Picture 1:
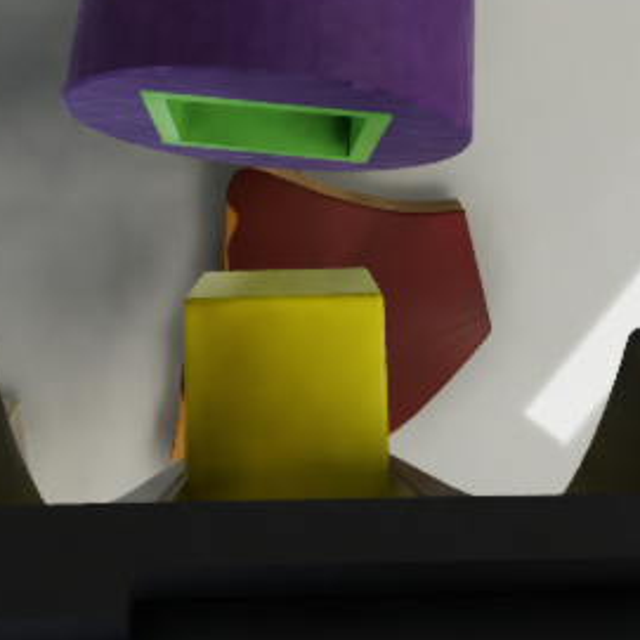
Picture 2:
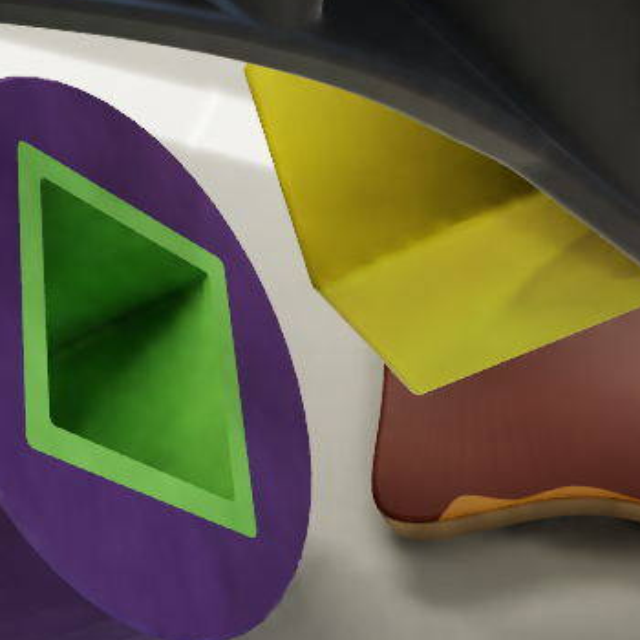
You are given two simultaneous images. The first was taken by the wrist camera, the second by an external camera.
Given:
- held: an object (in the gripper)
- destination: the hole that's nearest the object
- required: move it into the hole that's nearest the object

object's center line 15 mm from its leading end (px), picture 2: [460, 172]
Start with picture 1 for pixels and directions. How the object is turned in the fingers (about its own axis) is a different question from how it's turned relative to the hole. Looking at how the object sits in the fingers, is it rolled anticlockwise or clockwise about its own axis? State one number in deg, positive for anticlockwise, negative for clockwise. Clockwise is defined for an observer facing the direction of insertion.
2
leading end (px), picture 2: [328, 234]
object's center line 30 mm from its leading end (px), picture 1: [290, 482]
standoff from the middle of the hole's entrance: 22.9 mm
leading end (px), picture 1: [284, 281]
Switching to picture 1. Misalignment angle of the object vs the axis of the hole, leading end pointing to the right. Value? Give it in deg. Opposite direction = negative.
-7
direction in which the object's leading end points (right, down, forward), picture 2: [-0.84, 0.42, 0.34]
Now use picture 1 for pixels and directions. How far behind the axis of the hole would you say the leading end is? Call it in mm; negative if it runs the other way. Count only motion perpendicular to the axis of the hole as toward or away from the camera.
5.0
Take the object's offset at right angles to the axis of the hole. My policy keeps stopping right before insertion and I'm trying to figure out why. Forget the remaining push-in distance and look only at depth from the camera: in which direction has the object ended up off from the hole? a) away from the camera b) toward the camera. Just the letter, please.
a
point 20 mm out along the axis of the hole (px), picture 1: [252, 256]
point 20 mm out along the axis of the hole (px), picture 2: [285, 269]
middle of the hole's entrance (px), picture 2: [138, 340]
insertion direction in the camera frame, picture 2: [-0.73, 0.40, 0.55]
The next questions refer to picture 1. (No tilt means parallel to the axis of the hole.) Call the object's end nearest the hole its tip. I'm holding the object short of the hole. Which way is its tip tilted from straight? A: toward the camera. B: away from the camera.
A
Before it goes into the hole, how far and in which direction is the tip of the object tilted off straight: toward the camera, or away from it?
12° toward the camera
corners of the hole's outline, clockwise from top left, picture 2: [39, 174], [209, 273], [235, 503], [49, 423]
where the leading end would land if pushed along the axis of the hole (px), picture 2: [163, 314]
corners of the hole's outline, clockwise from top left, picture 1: [164, 98], [367, 117], [348, 157], [180, 141]
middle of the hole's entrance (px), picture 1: [265, 130]
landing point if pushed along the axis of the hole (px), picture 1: [296, 140]
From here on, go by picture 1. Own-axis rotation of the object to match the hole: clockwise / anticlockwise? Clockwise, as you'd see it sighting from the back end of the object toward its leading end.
clockwise
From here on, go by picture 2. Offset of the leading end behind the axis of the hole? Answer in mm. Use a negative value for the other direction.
7.2
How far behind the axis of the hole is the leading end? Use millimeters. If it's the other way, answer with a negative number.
7.2
